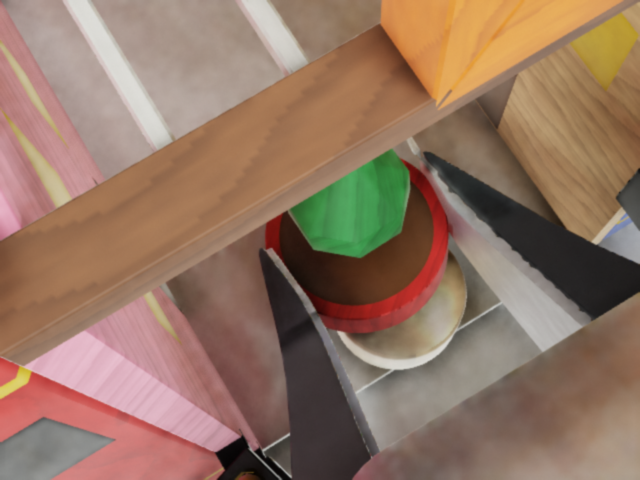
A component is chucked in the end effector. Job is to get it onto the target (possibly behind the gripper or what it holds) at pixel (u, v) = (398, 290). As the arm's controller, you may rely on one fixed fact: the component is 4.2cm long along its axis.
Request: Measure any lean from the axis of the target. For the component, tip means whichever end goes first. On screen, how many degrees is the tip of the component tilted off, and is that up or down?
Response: 5.7°, down

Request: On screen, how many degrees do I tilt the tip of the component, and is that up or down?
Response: 5.7°, up

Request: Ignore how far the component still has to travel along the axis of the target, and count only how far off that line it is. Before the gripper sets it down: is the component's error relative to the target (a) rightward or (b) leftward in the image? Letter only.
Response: b

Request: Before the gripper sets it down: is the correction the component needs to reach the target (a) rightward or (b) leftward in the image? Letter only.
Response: a

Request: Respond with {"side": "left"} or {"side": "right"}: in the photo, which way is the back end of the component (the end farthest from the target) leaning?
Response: {"side": "left"}

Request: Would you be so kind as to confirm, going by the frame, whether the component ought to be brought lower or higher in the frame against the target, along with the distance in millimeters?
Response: Lower, 8.2 mm

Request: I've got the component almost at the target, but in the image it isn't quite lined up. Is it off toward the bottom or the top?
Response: top
